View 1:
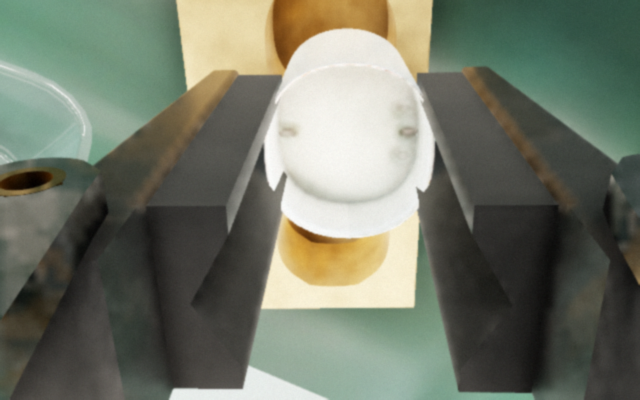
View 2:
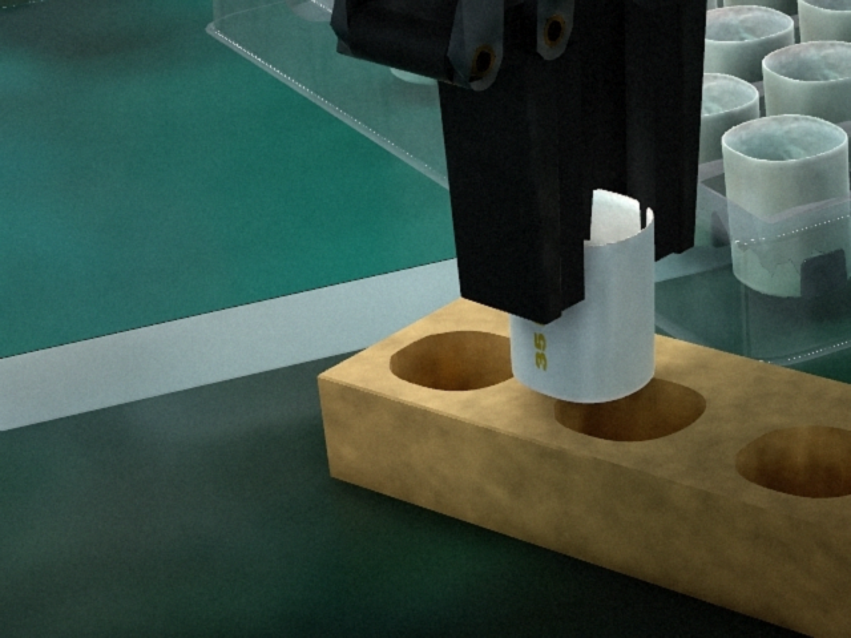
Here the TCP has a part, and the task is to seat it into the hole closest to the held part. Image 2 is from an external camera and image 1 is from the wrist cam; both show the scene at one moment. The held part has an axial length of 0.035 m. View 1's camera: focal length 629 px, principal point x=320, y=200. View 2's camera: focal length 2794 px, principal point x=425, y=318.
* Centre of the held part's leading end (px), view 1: x=345, y=100
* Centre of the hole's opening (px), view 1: x=330, y=49
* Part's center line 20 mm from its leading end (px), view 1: x=347, y=129
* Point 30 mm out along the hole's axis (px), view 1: x=330, y=93
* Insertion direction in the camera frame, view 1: [0.01, -0.46, 0.89]
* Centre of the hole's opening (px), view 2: x=628, y=407
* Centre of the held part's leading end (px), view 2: x=581, y=372
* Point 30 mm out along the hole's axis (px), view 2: x=616, y=273
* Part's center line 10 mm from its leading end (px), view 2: x=580, y=329
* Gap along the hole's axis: 7 mm
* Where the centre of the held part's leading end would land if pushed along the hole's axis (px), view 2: x=584, y=403
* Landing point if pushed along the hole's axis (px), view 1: x=345, y=90
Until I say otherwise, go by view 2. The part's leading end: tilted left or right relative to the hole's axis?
Left
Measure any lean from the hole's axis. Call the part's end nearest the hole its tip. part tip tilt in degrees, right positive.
-3
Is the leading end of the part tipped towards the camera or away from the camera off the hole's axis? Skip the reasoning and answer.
Away
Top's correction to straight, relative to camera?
2° away from the camera.
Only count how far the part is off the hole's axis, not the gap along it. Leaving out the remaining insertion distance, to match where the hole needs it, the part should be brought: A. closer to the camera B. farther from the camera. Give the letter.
A
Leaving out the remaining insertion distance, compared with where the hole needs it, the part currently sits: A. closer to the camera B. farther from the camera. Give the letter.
B
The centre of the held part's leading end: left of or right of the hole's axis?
Left
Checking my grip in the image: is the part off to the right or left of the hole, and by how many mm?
Left, 9 mm
